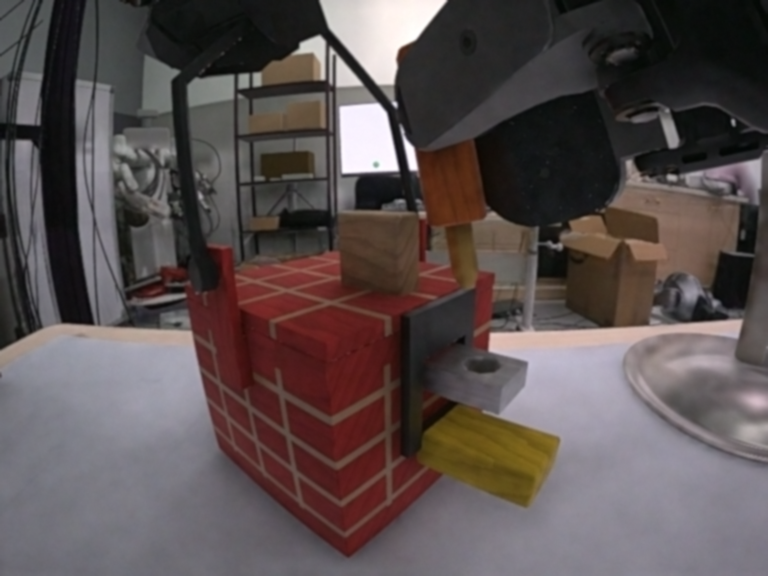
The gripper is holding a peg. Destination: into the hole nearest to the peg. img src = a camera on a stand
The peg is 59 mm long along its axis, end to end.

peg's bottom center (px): (467, 288)
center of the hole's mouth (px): (481, 364)
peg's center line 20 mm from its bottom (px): (454, 202)
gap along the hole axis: 17 mm
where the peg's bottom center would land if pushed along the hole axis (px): (464, 355)
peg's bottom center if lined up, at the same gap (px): (486, 294)
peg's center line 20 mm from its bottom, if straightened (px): (469, 201)
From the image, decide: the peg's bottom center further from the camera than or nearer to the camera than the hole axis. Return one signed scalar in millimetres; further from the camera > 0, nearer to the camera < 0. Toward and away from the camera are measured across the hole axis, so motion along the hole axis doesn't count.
+4
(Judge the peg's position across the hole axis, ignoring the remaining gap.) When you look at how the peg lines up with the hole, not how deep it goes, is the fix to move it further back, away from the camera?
No
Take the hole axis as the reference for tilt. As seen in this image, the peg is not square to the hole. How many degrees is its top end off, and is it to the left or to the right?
10 degrees, to the left
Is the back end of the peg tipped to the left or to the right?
left
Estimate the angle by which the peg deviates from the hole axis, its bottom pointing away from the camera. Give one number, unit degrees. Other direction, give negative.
-5
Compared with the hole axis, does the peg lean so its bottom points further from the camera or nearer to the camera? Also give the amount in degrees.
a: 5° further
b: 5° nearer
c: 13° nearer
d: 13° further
b
